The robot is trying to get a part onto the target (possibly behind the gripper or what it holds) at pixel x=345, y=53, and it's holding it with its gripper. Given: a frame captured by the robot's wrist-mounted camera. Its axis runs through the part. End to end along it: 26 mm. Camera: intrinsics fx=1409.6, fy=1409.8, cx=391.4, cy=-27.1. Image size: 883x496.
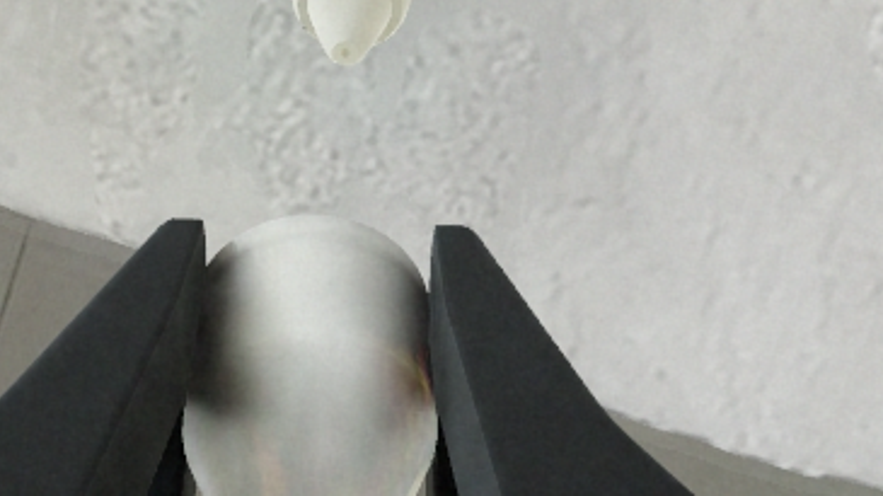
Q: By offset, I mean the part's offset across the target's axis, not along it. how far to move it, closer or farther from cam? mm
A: closer, 2 mm
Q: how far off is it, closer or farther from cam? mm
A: farther, 2 mm
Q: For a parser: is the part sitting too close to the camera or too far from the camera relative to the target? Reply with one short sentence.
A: It is too far from the camera.
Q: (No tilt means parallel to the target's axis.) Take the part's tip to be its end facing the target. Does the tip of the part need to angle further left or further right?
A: Further right
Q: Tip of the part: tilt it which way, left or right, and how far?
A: 5° to the right
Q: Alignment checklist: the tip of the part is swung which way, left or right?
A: left
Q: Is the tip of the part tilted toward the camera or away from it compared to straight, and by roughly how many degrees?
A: Away from the camera, 7°
